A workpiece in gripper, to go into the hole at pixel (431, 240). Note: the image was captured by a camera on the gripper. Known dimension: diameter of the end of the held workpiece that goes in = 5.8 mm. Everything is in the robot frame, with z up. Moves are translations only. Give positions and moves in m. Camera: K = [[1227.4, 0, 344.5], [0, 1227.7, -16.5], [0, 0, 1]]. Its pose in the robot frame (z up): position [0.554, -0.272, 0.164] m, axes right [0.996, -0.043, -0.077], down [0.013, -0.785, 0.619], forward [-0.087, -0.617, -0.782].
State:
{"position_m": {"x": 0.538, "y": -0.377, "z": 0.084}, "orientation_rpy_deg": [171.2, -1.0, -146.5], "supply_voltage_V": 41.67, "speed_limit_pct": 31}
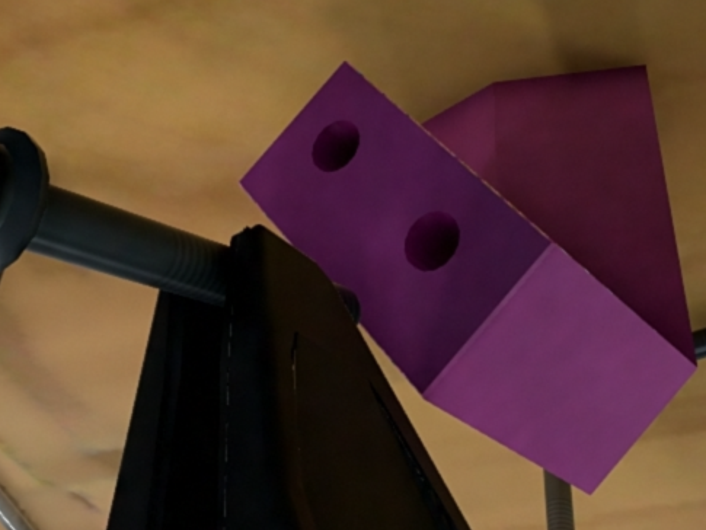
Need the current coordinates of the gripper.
{"x": 0.538, "y": -0.377, "z": 0.084}
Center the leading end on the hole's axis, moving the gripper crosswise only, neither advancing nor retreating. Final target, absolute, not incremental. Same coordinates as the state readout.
{"x": 0.542, "y": -0.371, "z": 0.073}
